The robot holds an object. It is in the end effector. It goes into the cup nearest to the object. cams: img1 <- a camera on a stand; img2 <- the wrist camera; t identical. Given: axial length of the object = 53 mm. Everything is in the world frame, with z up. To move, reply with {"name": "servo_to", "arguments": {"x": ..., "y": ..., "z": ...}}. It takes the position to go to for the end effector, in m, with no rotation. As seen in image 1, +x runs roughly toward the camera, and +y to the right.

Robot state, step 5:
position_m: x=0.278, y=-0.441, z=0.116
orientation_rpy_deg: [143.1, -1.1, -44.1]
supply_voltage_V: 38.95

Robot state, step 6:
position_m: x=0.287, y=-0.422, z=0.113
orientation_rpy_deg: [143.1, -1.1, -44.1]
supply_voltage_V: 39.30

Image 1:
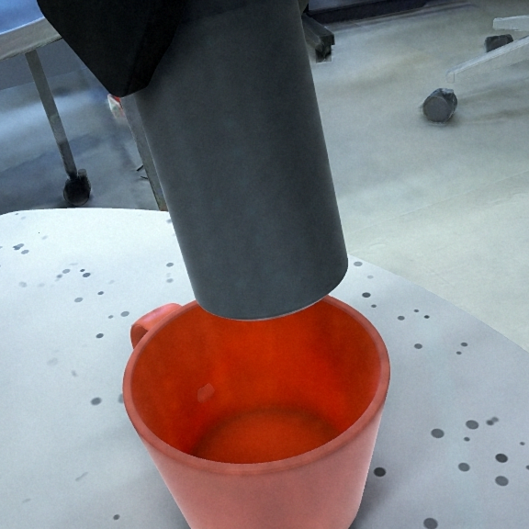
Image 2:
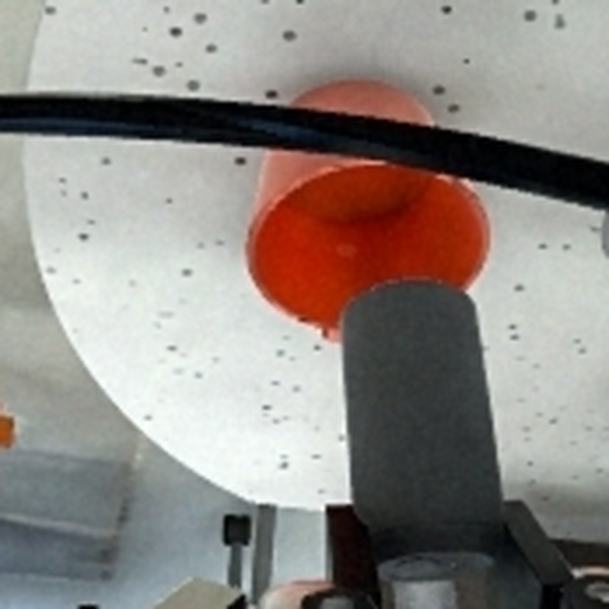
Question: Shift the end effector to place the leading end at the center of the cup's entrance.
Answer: {"name": "servo_to", "arguments": {"x": 0.276, "y": -0.428, "z": 0.084}}
